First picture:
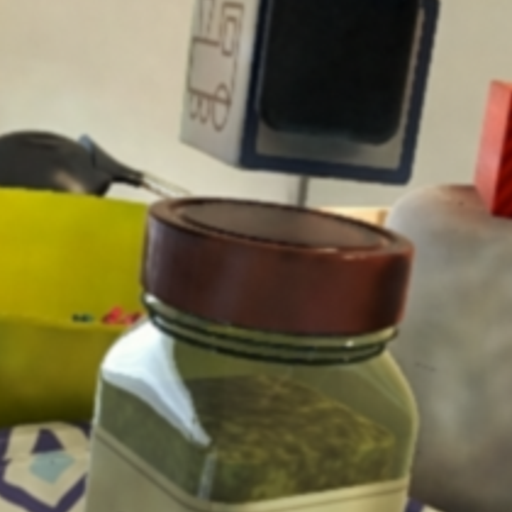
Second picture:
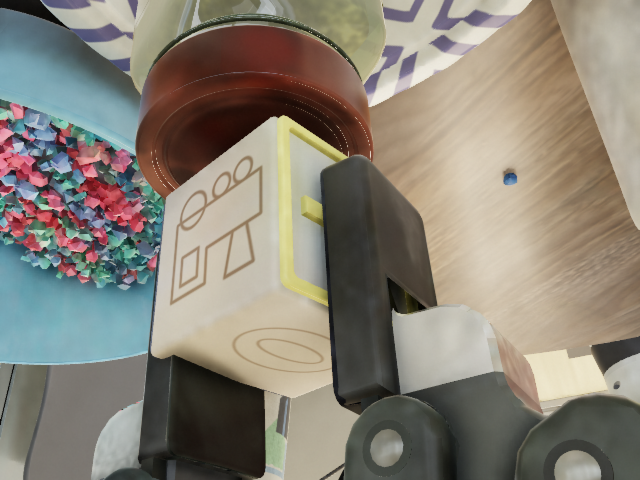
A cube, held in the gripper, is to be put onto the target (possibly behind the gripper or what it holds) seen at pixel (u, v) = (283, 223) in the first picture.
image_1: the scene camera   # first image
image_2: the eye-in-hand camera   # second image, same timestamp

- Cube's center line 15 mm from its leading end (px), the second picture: [285, 267]
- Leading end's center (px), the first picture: [289, 164]
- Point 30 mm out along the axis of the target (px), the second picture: [253, 307]
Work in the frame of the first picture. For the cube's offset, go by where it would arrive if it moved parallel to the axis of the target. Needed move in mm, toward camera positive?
5.5 mm
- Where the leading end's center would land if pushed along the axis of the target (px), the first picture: [282, 217]
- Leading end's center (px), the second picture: [284, 193]
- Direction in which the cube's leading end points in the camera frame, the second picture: [-0.05, -0.84, 0.55]
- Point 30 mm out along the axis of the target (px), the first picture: [308, 31]
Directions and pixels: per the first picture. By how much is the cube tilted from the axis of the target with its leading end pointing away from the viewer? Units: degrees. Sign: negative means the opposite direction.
-1
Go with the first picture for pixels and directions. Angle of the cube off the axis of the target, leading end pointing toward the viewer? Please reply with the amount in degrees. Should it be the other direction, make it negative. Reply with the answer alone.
1
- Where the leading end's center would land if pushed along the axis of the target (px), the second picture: [283, 155]
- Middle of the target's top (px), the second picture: [256, 163]
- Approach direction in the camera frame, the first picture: [-0.15, 0.95, 0.28]
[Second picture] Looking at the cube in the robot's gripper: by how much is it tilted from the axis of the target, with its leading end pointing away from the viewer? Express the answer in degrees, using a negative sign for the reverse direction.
0
